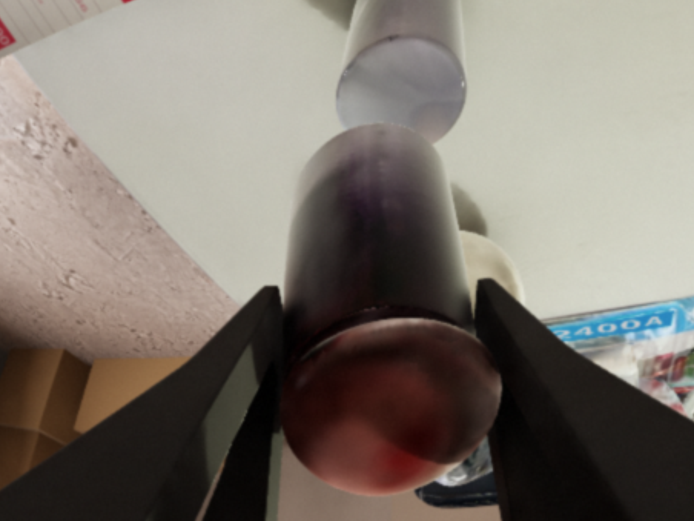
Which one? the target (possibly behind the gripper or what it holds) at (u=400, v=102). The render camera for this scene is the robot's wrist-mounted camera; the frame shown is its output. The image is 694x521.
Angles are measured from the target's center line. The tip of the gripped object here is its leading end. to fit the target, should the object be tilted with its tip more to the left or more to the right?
right
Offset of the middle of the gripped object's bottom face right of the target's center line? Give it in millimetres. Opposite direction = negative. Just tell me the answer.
-6.0
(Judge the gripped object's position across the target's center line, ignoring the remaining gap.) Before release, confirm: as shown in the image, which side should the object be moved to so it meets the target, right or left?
Right
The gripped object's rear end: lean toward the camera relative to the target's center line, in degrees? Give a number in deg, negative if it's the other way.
18
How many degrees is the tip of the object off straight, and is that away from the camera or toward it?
18°, away from the camera
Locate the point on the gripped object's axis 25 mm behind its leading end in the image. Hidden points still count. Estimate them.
(372, 272)
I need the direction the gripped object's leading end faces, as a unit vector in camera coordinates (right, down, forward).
[-0.08, -0.47, 0.88]
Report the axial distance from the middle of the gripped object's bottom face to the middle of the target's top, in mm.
42.6
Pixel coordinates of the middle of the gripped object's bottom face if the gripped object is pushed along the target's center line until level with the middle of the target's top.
(380, 100)
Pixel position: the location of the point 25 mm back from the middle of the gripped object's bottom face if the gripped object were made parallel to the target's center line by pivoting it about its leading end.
(360, 294)
